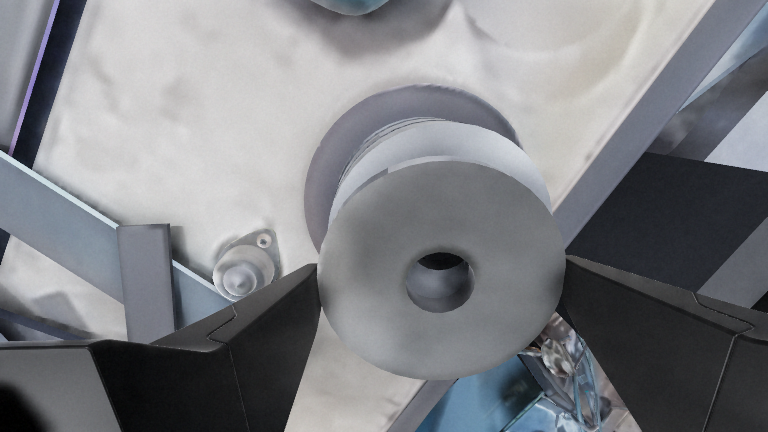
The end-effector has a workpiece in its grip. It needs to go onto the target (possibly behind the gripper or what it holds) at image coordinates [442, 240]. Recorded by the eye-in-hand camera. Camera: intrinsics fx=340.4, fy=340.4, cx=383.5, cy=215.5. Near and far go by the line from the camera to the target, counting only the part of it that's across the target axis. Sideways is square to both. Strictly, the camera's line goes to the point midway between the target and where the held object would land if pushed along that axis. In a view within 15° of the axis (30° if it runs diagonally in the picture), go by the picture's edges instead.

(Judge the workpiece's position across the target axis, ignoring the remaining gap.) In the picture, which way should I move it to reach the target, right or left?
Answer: right

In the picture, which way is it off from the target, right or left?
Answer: left

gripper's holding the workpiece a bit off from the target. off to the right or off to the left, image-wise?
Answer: to the left

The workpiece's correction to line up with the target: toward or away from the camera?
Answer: Toward

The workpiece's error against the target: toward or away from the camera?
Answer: Away

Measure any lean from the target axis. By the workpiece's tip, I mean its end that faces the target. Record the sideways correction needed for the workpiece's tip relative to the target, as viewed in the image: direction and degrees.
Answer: Left, 5°

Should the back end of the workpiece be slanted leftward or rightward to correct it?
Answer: It should be slanted rightward.

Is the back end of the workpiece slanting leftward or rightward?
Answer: It slants leftward.
